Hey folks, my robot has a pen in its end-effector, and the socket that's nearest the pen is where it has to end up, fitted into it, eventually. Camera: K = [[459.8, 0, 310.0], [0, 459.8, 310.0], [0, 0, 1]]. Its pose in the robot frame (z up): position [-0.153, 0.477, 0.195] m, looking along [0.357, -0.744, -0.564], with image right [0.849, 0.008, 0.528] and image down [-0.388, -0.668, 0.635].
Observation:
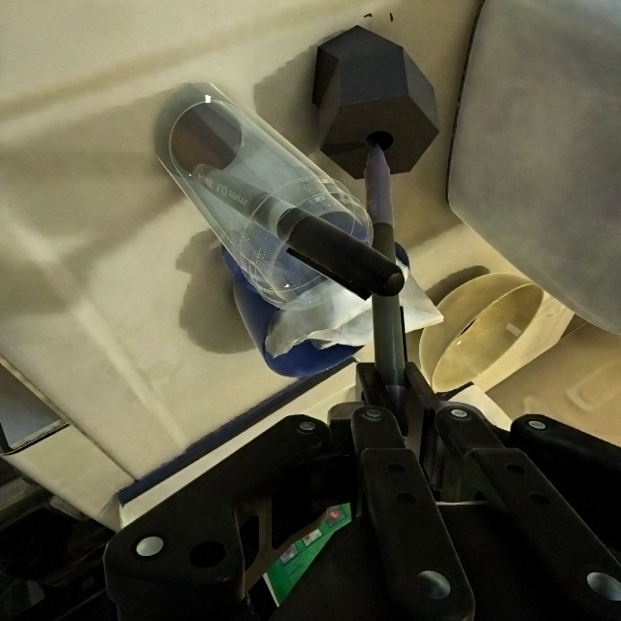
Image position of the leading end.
(375, 145)

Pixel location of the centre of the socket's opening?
(378, 141)

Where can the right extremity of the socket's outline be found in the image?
(393, 139)

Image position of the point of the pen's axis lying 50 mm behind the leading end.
(381, 234)

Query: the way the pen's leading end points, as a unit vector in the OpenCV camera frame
[0.02, -0.89, 0.46]

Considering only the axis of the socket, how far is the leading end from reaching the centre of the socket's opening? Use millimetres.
1.8 mm

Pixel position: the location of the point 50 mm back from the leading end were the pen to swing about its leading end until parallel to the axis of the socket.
(383, 238)

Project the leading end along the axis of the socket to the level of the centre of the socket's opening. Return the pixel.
(374, 142)

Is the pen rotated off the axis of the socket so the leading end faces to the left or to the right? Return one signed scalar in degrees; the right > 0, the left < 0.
1

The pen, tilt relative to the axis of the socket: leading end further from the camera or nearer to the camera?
further

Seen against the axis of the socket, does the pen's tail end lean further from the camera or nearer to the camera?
nearer

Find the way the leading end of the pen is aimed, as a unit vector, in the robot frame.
[0.52, 0.25, -0.81]

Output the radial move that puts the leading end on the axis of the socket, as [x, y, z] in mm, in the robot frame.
[1.5, 0.2, 1.0]

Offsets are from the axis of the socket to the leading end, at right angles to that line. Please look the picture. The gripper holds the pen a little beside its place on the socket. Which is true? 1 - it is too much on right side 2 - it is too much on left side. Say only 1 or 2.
2

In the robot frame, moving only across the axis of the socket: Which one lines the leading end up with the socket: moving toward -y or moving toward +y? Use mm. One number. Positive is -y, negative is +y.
-0.2

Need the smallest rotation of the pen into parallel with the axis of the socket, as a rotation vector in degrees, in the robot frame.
[2, 1, 2]
